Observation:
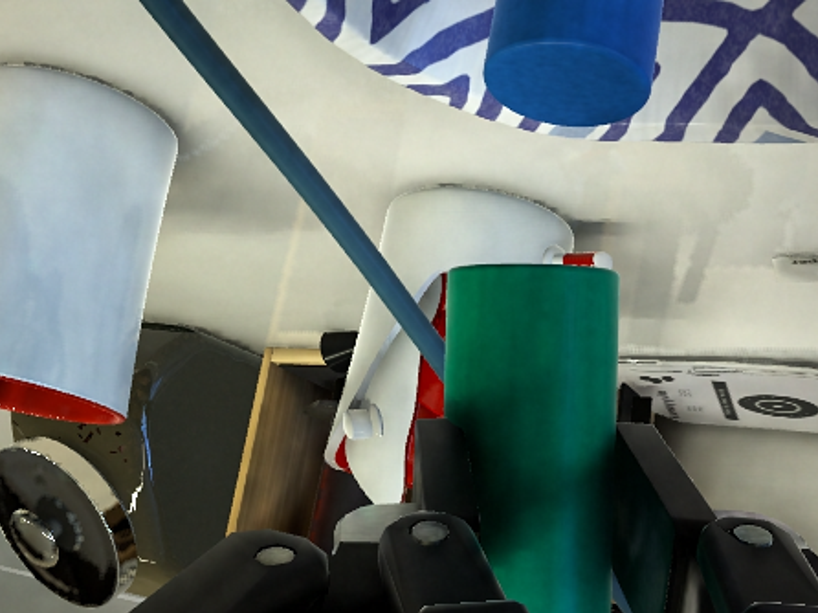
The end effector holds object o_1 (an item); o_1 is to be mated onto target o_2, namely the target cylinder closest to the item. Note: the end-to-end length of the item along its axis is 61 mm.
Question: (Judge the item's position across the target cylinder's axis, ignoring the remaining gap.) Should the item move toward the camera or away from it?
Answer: away
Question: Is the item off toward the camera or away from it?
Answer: toward
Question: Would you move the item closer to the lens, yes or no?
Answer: No
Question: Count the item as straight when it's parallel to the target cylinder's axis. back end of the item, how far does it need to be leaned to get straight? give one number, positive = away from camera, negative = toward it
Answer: -14.2°
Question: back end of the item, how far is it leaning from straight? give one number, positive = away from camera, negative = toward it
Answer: +14.2°
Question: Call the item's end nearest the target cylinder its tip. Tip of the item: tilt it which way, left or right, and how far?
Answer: 7.8° to the right
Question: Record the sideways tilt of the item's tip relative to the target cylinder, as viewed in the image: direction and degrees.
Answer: Left, 7.8°
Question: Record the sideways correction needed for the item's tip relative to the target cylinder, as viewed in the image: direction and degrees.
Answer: Right, 7.8°
